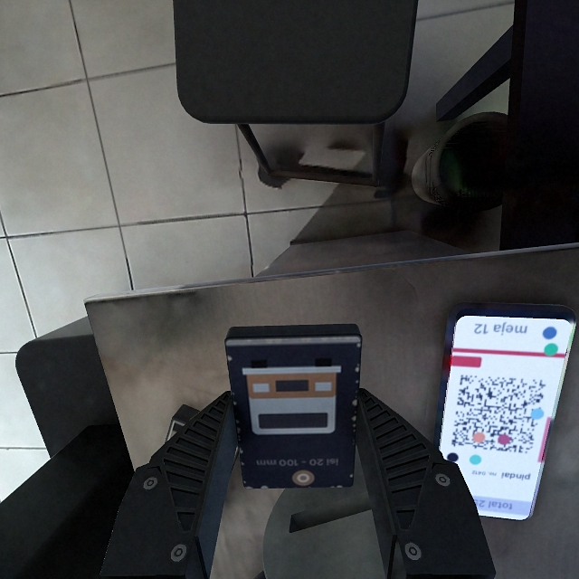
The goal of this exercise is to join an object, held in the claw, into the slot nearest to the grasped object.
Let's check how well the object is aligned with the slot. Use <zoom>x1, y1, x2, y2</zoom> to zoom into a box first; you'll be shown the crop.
<zoom>30, 219, 390, 579</zoom>
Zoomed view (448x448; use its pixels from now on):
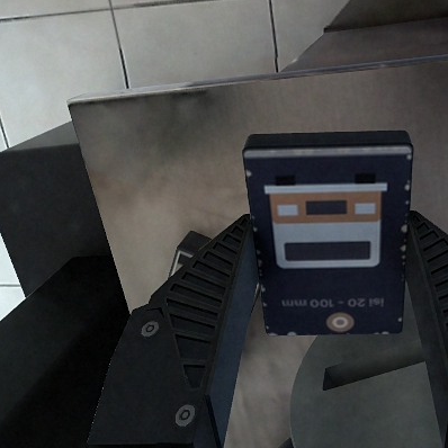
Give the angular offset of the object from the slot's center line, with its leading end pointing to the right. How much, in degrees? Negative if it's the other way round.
-20
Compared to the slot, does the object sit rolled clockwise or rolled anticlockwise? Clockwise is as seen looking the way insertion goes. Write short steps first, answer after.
Across its leading end, its midline runs from [267, 327] to [400, 325]
Matched to the slot, that would run from [268, 321] to [401, 331]
So it's rolled about 6° anticlockwise
Final answer: anticlockwise
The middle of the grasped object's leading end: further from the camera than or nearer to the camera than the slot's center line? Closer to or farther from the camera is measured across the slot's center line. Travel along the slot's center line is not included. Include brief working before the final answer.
Leading end at [333, 326], slot at [382, 361]
Gap along the axis ≈ 25.9 mm
Pushed straight in, it lands at [361, 370]
Its miss has a component of 7.6 px further from the camera
Scale that way ≈ 1.74 px/mm
Offset = 7.6 / 1.74 = 4.4 mm
Final answer: further
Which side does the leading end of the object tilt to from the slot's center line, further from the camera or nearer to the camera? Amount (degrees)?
22 degrees further
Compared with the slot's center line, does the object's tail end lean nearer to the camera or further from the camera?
nearer
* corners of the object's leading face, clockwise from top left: [269, 317], [398, 314], [402, 335], [266, 337]
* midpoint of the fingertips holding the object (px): [330, 230]
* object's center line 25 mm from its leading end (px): [332, 284]
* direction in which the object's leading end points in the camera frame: [0.03, 0.92, 0.39]
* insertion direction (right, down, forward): [0.48, 0.86, 0.15]
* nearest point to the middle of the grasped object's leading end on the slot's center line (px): [355, 316]
